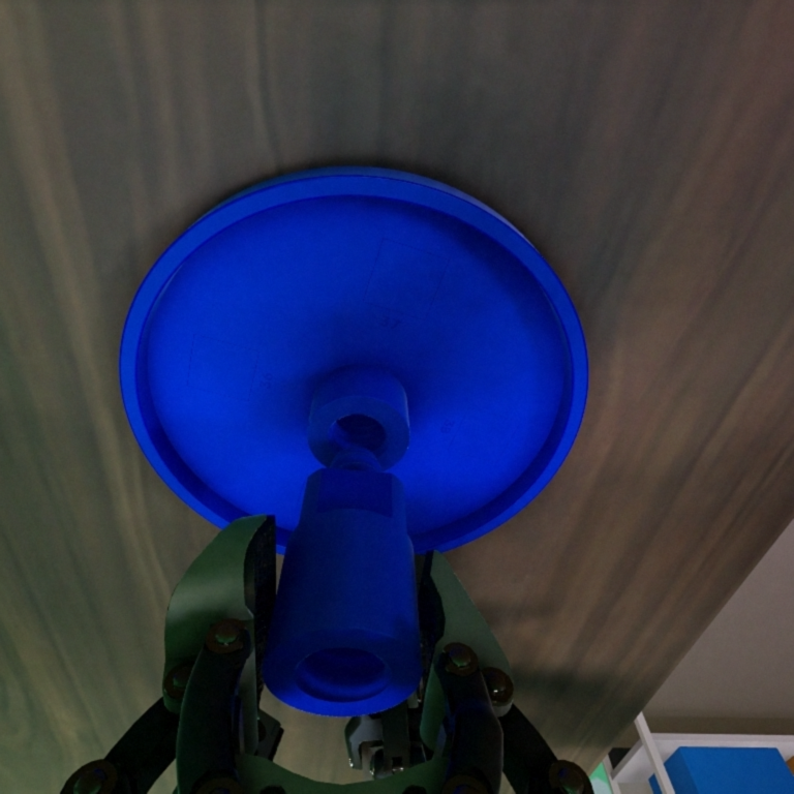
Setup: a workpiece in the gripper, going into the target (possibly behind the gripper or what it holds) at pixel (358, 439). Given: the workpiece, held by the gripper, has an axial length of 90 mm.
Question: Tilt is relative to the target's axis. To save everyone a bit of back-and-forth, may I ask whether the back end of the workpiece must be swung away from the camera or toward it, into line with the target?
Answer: Away
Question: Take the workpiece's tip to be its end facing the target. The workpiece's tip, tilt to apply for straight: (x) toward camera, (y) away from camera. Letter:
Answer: x
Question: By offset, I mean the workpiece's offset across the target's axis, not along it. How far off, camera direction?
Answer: 8 mm too far from the camera.
